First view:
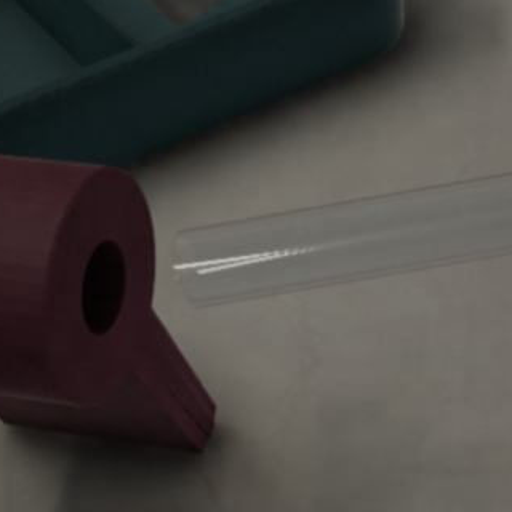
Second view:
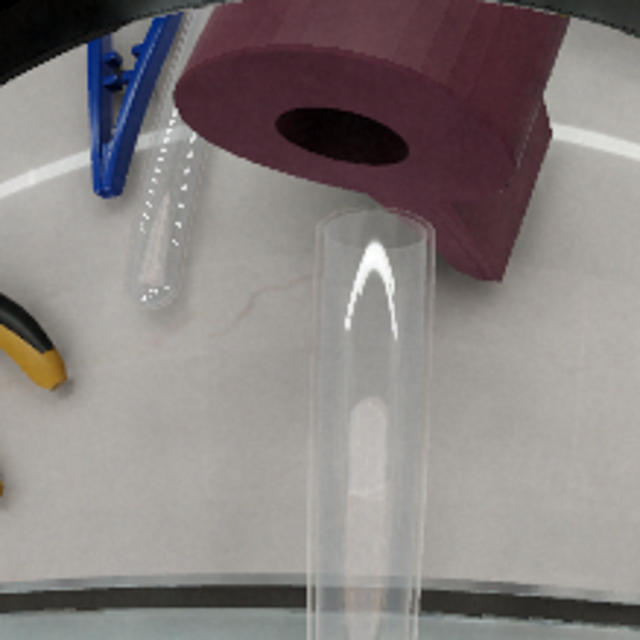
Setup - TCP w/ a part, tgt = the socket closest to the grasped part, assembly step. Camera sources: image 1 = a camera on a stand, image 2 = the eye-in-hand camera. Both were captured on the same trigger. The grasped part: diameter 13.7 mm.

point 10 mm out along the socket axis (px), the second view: [317, 202]
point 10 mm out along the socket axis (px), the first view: [157, 294]
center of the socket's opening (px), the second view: [341, 138]
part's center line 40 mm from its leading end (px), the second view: [365, 549]
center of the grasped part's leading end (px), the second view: [375, 230]
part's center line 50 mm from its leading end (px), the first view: [469, 220]
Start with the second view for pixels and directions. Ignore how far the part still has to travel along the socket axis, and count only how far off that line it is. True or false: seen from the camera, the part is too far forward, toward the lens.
True
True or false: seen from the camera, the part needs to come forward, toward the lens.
False
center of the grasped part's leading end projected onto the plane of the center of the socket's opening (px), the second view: [403, 152]
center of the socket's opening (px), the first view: [104, 287]
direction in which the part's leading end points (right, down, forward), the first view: [-0.96, 0.17, 0.23]
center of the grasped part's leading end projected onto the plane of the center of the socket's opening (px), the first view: [122, 262]
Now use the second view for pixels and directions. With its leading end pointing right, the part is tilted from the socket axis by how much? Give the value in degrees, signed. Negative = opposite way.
-13
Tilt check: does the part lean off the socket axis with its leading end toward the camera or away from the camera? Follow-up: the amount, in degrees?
away, 11°
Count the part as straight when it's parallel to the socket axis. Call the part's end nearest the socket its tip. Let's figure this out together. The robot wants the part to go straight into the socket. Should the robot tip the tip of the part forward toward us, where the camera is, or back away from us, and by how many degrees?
Forward toward us, 11 degrees.
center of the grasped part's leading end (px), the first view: [185, 270]
